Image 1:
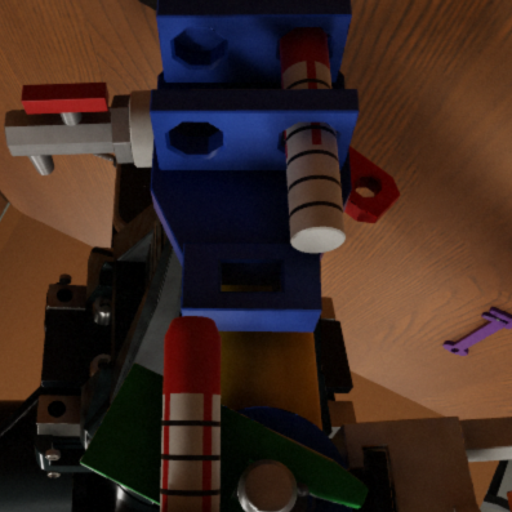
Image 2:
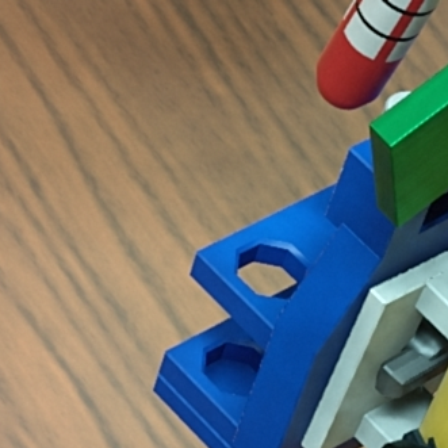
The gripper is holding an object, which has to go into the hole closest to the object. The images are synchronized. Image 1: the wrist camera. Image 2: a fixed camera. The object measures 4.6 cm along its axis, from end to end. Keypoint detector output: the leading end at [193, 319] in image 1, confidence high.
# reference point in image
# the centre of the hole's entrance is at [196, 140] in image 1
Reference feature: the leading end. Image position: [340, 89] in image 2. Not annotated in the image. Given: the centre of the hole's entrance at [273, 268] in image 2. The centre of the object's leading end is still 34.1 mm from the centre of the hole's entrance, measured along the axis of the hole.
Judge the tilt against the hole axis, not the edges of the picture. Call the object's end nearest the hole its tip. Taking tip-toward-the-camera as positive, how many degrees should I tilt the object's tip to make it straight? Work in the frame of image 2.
6 degrees
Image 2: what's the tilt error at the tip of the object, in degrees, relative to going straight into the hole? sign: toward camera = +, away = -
-6°
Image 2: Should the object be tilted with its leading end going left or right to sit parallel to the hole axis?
right
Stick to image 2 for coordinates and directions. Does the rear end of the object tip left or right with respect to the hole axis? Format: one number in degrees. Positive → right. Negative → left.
8
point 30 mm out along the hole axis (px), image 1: [193, 295]
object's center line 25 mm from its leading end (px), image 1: [190, 481]
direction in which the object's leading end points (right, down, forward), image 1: [0.01, -0.98, 0.19]
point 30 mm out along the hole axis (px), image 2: [331, 112]
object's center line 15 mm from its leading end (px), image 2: [386, 17]
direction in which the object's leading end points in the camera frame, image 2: [-0.40, 0.52, 0.75]
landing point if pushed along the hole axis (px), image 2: [274, 269]
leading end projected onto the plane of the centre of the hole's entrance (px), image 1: [196, 141]
